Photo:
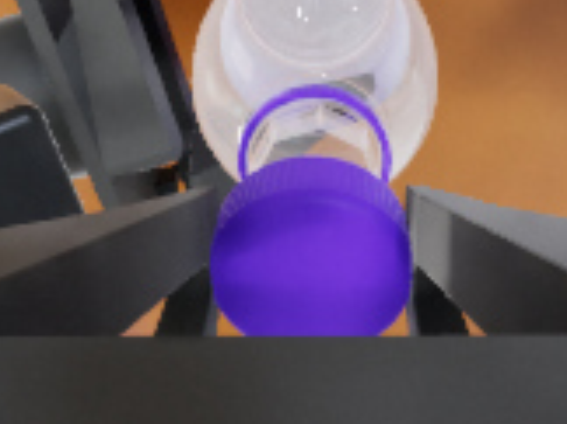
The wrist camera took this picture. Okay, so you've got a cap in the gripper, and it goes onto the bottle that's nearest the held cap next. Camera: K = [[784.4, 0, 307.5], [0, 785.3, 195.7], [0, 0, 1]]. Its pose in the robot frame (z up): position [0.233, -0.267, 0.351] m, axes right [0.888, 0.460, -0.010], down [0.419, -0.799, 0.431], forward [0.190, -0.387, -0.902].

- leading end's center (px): (311, 237)
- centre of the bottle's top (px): (314, 186)
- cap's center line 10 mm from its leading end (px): (311, 278)
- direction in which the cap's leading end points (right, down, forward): [0.01, -0.55, 0.83]
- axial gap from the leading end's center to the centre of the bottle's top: 0.020 m
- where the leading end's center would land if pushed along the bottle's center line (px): (312, 183)
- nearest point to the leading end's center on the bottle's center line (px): (314, 240)
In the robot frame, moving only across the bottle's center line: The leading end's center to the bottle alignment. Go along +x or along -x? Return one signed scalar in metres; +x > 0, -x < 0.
0.001
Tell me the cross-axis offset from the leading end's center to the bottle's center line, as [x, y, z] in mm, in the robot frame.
[0.6, -0.3, 0.0]
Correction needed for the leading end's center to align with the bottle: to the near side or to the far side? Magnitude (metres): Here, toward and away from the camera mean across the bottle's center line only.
far side, 0.001 m
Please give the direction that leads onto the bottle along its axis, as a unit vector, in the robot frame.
[0.00, 0.00, -1.00]
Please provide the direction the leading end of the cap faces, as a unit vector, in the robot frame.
[-0.06, 0.13, -0.99]
